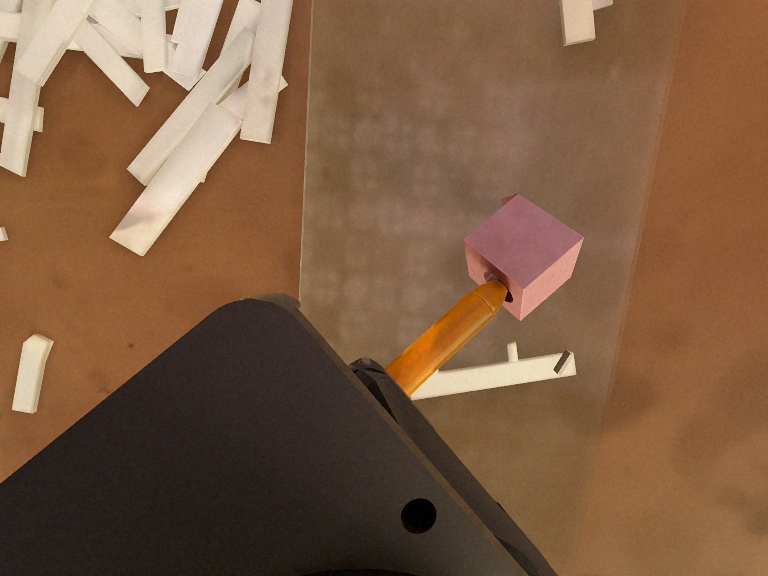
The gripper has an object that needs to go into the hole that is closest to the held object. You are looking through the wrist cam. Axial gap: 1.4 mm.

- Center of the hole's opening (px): (498,287)
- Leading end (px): (501,285)
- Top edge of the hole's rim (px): (484,272)
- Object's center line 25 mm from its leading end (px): (455,328)
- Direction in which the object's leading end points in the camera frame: [0.75, -0.65, 0.14]
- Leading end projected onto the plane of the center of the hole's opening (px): (503,283)
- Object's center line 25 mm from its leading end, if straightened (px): (453,326)
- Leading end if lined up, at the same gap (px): (495,289)
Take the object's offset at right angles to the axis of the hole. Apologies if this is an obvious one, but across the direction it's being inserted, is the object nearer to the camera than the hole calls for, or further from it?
nearer
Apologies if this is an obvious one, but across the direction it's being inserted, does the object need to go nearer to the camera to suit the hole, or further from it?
further
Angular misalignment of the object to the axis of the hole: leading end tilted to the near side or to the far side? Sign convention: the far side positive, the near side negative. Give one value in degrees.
3
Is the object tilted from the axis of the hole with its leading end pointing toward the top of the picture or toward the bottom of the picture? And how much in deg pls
2° up
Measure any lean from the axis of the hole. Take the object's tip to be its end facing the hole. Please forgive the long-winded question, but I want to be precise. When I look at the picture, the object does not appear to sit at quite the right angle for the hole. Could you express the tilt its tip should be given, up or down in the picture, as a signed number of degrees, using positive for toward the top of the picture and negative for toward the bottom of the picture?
-2°
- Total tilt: 3°
